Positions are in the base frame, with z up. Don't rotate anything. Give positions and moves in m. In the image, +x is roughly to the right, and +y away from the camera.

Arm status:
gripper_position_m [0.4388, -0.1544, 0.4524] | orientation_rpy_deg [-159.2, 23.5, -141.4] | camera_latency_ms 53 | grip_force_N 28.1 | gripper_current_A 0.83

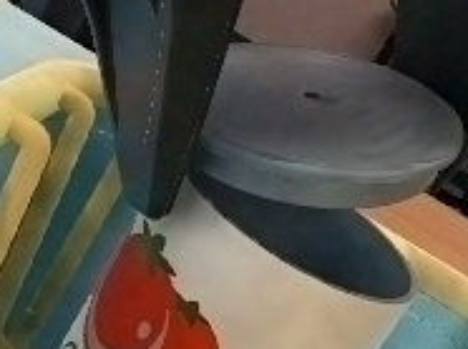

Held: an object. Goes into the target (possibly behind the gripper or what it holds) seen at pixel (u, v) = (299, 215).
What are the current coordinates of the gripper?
[0.4388, -0.1544, 0.4524]
